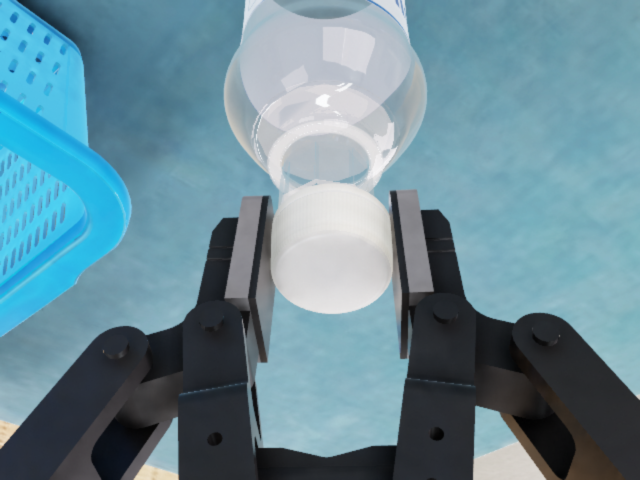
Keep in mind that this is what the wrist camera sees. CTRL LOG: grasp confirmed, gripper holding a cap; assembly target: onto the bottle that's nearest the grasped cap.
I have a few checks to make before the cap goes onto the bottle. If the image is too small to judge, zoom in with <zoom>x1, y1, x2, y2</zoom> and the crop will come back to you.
<zoom>240, 160, 410, 330</zoom>
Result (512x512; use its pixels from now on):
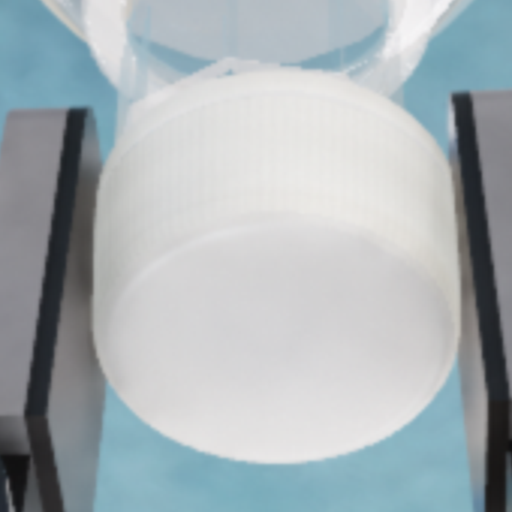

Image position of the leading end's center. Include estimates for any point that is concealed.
x=276, y=209

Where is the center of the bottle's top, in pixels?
x=258, y=162

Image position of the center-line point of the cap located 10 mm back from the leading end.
x=276, y=290

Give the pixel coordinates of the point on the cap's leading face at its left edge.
x=97, y=209

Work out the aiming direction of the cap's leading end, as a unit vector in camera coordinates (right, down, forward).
[0.02, -0.68, 0.74]

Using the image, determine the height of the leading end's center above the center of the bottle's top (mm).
3.2

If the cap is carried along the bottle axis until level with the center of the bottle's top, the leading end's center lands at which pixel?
x=276, y=182

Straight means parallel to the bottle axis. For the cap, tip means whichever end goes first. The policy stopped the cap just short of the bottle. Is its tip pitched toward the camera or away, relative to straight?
Its tip is pitched away from the camera.

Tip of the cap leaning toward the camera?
No

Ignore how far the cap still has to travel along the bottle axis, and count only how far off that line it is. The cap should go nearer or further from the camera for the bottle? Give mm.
Nearer, 2.6 mm.
